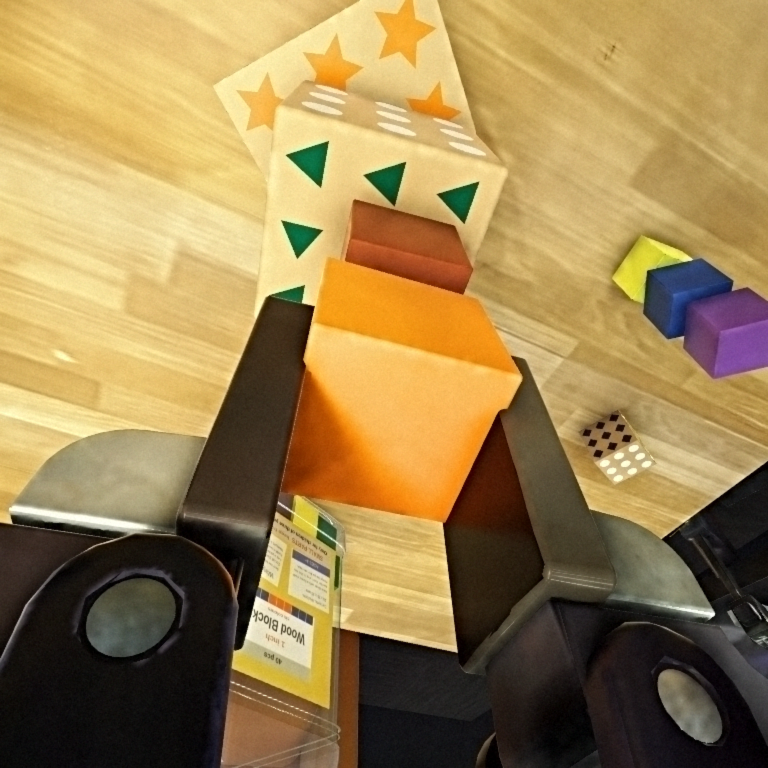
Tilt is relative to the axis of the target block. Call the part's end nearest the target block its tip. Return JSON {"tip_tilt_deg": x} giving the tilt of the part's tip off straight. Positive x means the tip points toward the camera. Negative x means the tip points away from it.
{"tip_tilt_deg": -5.9}
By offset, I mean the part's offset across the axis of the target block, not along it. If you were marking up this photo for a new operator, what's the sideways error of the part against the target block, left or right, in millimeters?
Left, 3.2 mm
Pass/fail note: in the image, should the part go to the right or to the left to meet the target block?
To the right
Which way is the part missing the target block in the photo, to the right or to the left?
It's missing it to the left.
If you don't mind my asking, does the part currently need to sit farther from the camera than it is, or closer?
farther
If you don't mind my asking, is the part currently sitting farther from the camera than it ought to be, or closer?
closer
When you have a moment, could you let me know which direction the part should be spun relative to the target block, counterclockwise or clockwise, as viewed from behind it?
Counterclockwise
